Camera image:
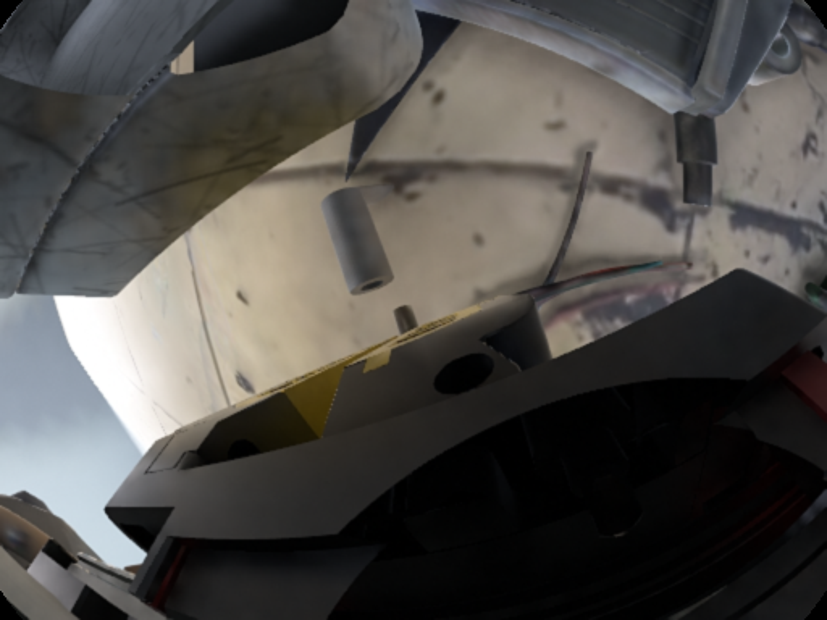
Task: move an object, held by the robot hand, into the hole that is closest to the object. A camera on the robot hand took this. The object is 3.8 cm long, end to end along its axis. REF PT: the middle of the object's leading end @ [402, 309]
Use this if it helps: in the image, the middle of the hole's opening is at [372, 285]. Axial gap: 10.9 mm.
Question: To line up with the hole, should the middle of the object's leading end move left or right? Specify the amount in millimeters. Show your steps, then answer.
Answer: Leading end at [402, 309], hole at [372, 285]
Gap along the axis ≈ 10.9 mm
Pushed straight in, it lands at [390, 278]
Its miss has a component of 19.7 px right
Scale that way ≈ 3.05 px/mm
Offset = 19.7 / 3.05 = 6.5 mm
=> Left, 6.5 mm
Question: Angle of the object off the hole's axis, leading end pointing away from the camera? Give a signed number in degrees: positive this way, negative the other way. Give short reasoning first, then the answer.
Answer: If it were straight, the object would be seen about 81° from end-on
It's seen about 72° from end-on
Its rear end leans 81 - 72 = 9° closer to the camera, so its leading end points farther from the camera
=> 9
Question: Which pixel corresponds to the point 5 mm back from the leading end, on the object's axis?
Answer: [406, 323]
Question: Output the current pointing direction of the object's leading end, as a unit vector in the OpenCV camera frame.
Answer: [-0.31, -0.90, 0.30]
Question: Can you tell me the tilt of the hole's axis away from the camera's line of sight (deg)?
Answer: 76°
